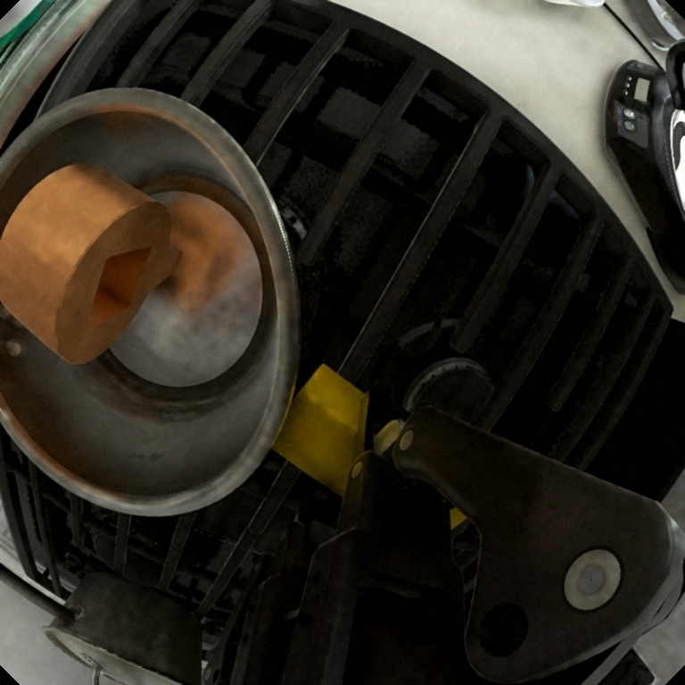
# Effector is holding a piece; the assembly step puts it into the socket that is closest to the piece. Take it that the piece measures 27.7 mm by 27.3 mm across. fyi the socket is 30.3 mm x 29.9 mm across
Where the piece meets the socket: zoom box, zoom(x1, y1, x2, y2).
zoom(50, 150, 420, 520)
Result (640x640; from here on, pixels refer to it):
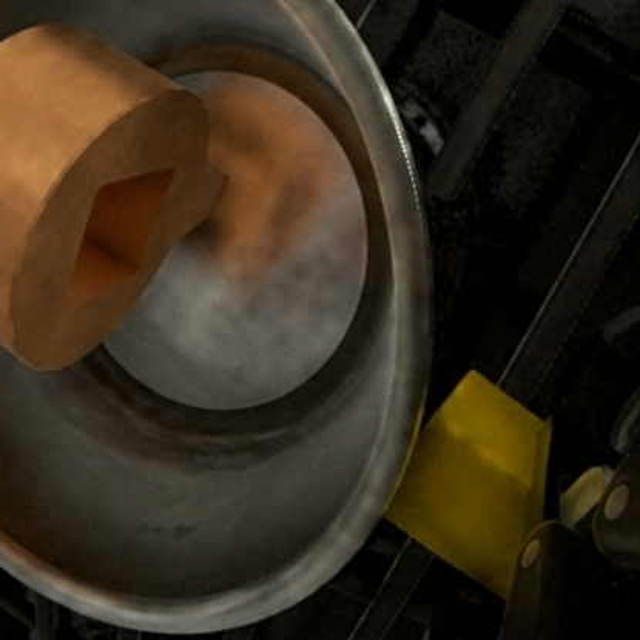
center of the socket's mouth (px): [119, 236]
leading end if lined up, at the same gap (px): [425, 425]
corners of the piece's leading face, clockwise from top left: [472, 366], [412, 447], [366, 505], [433, 414]
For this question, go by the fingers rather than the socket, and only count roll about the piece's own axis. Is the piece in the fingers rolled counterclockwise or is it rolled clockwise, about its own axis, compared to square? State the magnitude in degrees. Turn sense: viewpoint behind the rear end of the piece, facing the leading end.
clockwise, 2.2°
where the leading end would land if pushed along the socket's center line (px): [114, 243]
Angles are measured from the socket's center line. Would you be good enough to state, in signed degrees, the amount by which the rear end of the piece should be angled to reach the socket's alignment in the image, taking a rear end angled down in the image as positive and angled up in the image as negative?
-8.2°
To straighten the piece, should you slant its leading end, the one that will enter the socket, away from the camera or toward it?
toward
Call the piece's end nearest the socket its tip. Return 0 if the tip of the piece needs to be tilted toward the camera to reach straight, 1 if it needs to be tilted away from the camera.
0
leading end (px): [421, 433]
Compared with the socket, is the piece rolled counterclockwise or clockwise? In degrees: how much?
counterclockwise, 2.0°
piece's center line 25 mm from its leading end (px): [515, 502]
